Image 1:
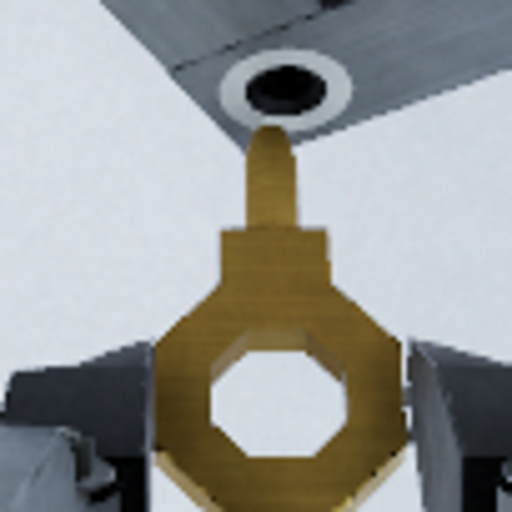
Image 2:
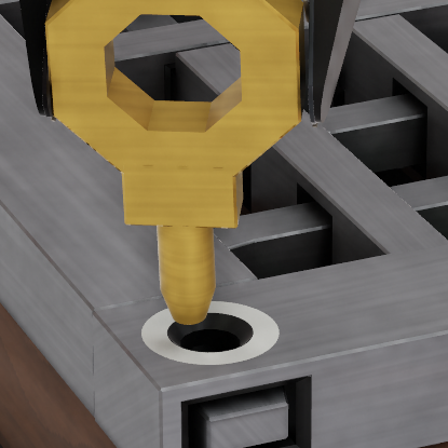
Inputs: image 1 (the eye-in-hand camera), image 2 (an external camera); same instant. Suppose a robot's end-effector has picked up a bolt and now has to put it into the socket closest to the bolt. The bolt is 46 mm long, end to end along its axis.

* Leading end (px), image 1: (269, 130)
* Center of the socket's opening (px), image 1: (285, 91)
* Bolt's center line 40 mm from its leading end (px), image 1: (280, 472)
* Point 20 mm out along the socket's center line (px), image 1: (295, 239)
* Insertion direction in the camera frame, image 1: [-0.02, -0.74, 0.67]
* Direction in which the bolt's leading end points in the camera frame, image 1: [-0.01, -0.82, 0.57]
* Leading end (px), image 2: (189, 316)
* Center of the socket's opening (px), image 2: (210, 332)
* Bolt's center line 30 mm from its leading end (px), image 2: (177, 79)
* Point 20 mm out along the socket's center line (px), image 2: (209, 166)
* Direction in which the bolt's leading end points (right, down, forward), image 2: [0.06, 0.84, 0.53]
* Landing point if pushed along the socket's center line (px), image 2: (189, 343)
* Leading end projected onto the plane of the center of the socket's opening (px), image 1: (268, 107)
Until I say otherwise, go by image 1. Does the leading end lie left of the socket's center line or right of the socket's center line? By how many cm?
Left, 0.21 cm
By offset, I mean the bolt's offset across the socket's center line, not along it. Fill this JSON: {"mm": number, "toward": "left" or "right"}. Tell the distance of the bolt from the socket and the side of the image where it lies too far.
{"mm": 2.1, "toward": "left"}
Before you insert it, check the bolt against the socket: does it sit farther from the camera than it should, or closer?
Farther
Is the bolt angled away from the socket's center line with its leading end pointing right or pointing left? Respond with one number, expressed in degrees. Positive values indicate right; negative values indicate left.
1.3
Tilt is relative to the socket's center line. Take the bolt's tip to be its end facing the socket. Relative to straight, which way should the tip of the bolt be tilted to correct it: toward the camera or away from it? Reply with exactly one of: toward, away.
away
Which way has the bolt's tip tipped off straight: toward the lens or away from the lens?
Toward the lens, by 7.7°.
